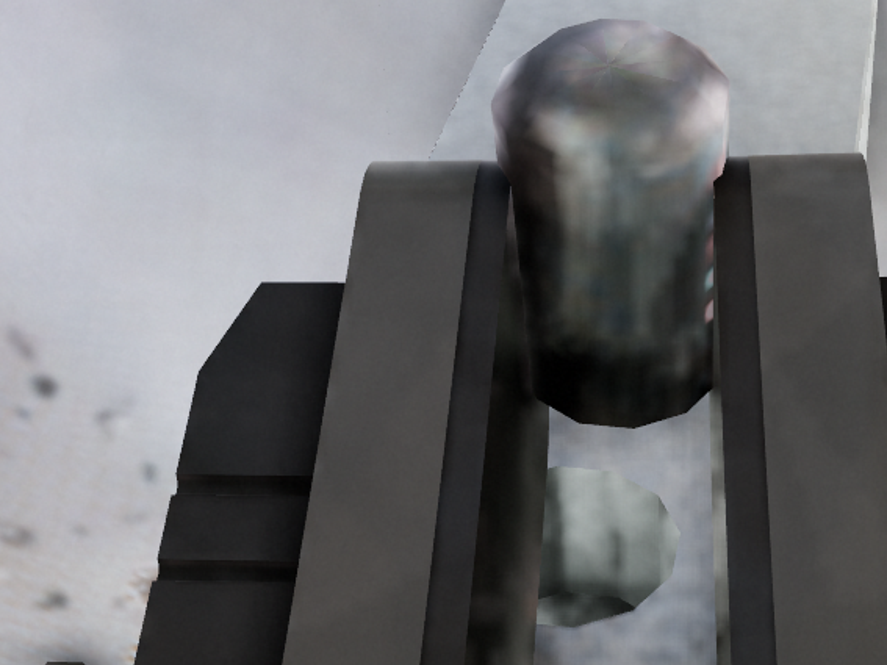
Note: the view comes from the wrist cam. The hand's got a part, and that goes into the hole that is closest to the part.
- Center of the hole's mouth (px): (564, 542)
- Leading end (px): (623, 353)
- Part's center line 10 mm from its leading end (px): (615, 197)
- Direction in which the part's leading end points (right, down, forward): [0.07, 0.69, 0.72]
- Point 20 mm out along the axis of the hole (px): (543, 236)
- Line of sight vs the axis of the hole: 46.1 deg
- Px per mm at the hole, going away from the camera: 12.7
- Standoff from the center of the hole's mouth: 13 mm
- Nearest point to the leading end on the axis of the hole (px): (551, 356)
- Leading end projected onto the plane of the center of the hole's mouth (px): (629, 539)
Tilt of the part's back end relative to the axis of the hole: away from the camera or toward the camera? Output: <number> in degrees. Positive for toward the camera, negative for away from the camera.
7.2
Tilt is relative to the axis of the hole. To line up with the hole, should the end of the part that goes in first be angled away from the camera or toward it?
toward
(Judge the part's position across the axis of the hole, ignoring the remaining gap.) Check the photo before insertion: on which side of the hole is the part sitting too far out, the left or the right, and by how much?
The right, 4 mm
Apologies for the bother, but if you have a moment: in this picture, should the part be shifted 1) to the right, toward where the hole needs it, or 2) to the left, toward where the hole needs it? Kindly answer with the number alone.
2
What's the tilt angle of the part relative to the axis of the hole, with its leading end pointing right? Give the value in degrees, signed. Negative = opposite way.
0.8
